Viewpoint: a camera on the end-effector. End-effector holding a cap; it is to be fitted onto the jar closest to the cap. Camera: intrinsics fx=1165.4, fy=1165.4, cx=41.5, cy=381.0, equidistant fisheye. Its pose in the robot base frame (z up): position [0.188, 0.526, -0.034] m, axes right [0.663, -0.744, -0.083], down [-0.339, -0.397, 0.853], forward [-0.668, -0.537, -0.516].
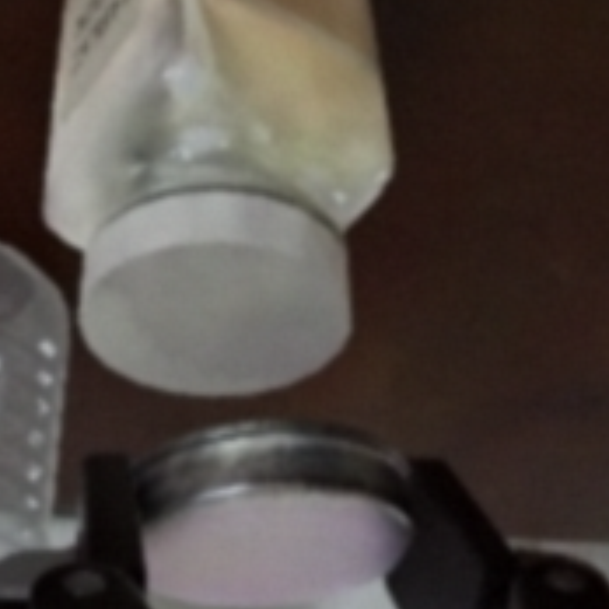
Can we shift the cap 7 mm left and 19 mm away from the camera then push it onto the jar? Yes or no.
No. That move goes the wrong way. Swing the cap's back end 3° left, pivoting on its leading end. Move the cap 7 mm left and 19 mm towards the camera. Then push it straight on.

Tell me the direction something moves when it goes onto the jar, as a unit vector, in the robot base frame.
[0.00, 0.00, -1.00]

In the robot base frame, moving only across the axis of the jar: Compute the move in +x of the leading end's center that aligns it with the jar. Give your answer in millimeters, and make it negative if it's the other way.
7

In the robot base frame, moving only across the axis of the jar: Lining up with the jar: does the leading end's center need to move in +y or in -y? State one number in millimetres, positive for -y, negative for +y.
-19

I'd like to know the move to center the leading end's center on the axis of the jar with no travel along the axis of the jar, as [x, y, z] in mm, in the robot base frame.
[7.1, 19.2, 0.0]
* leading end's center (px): [263, 491]
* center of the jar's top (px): [215, 326]
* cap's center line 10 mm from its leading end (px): [267, 553]
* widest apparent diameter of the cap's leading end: 299 px
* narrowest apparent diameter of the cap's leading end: 131 px
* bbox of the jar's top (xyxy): [80, 242, 351, 396]
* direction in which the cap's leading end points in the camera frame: [0.03, -0.85, 0.52]
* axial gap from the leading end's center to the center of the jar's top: 16 mm
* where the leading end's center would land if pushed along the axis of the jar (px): [262, 396]
